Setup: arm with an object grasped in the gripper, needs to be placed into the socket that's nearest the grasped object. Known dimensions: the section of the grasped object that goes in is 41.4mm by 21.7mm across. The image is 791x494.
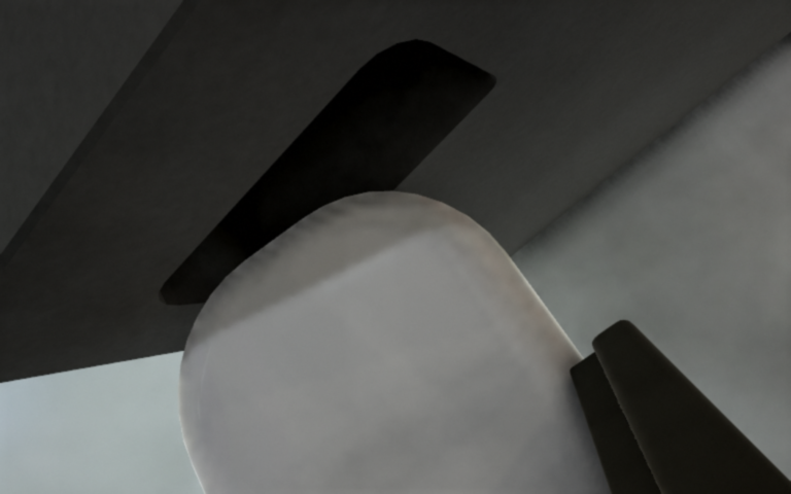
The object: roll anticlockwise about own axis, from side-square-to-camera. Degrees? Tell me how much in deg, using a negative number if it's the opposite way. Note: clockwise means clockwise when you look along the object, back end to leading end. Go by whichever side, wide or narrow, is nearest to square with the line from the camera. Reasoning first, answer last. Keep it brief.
Across its leading end, its midline runs from (232, 302) to (369, 203)
Square to the camera, that would run from (223, 297) to (374, 211)
So it's rolled about 14° anticlockwise
Final answer: 14
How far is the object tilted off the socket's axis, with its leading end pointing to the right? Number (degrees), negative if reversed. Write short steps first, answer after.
Leading end at (300, 253)
30 mm back along its center line: (425, 467)
If it were straight, that would be at (428, 467)
The difference has a component of 1.7 px to the left
At about 9.1 px/mm, that's 1.7 / 9.1 = 0.2 mm
Its back end leans asin(0.2 / 30) = 0° that way
Final answer: 0
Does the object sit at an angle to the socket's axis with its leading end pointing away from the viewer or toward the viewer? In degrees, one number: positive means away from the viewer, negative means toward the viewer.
4
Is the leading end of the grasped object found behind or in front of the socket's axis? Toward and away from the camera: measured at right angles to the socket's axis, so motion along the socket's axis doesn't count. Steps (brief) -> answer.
Leading end at (300, 253), socket at (327, 193)
Gap along the axis ≈ 3.0 mm
Pushed straight in, it lands at (288, 234)
Its miss has a component of 15.5 px away from the viewer
Scale that way ≈ 3.34 px/mm
Offset = 15.5 / 3.34 = 4.6 mm
Final answer: behind
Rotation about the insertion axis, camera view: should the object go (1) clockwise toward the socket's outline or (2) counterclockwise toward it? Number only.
2
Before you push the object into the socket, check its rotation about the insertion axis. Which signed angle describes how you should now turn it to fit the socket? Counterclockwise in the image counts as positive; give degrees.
+20°
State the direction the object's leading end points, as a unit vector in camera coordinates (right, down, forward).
[-0.51, -0.78, 0.37]
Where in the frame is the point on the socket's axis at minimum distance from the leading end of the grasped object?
(339, 213)
